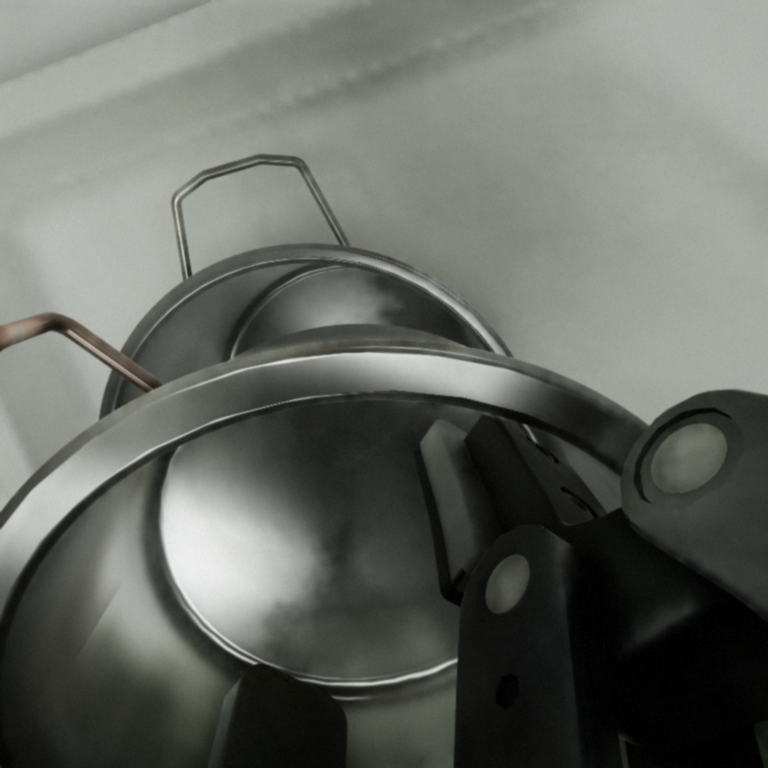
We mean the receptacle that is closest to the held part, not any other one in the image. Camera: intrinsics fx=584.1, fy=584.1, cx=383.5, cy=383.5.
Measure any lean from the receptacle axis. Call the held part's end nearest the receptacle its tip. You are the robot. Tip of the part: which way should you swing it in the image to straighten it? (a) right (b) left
a

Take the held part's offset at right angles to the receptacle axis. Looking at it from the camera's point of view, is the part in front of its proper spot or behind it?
behind

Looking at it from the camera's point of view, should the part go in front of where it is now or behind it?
front

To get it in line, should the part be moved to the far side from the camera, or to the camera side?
To the camera side, 3.3 mm.

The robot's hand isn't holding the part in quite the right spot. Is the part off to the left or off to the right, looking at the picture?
It's off to the right.

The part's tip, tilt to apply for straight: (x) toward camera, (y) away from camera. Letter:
y

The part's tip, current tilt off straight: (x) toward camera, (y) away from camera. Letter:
x

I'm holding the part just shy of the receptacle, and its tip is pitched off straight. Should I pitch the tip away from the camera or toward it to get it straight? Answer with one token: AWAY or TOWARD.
AWAY
